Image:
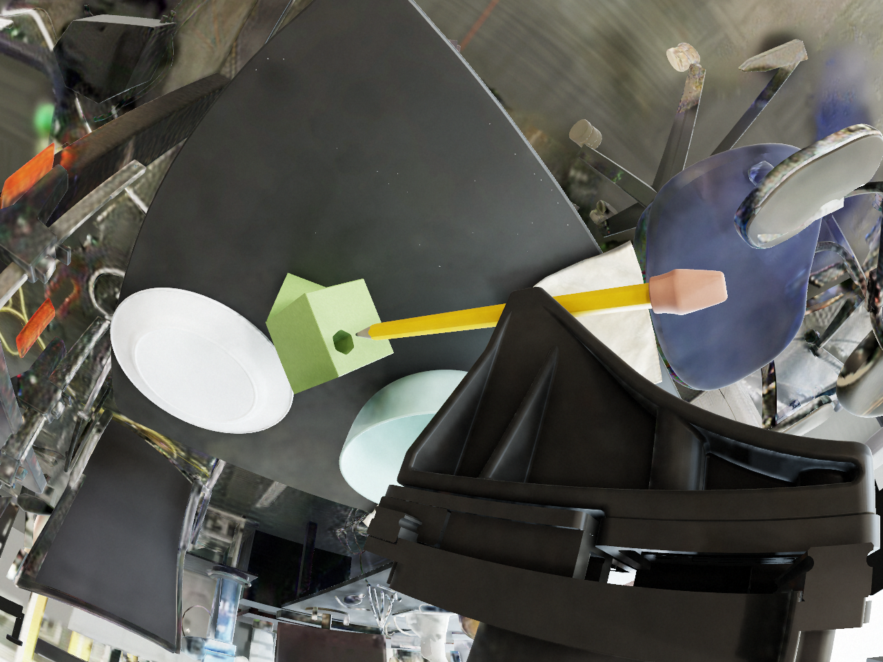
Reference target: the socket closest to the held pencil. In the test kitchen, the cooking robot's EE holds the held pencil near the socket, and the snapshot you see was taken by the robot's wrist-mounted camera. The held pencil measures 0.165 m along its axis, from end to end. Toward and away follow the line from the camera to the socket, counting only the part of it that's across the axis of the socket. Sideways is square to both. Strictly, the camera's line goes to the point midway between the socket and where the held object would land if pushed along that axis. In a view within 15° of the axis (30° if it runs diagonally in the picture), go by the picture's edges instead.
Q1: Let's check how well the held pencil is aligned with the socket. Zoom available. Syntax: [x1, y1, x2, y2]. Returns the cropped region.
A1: [300, 290, 400, 390]
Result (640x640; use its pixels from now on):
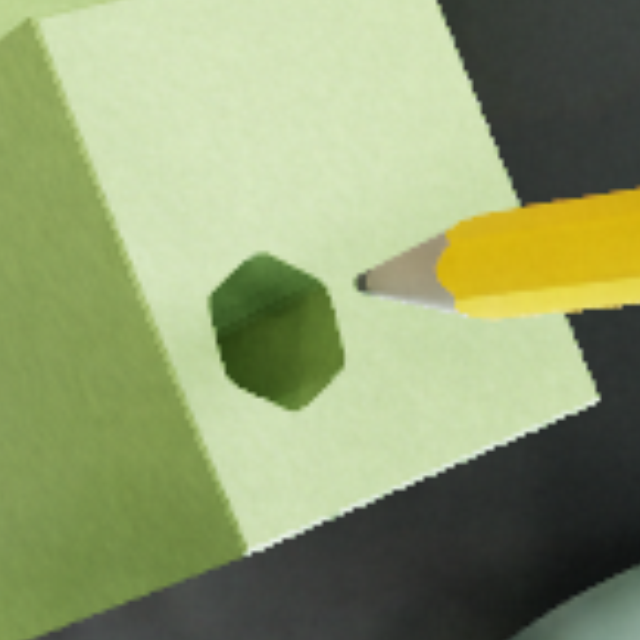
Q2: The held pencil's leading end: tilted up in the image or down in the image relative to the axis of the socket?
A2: up
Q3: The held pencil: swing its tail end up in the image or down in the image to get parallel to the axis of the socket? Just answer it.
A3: up
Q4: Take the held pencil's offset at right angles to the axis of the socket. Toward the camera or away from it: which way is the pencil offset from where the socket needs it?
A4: Toward
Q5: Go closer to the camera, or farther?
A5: Farther.
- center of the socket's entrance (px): (277, 331)
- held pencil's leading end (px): (359, 284)
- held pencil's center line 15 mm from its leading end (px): (482, 267)
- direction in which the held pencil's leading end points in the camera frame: [-0.75, 0.09, 0.65]
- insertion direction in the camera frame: [-0.71, 0.29, 0.65]
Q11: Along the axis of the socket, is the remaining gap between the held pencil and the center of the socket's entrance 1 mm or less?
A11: no
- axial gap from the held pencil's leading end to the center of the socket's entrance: 14.6 mm
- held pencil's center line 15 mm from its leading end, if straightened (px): (473, 227)
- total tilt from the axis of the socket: 11°
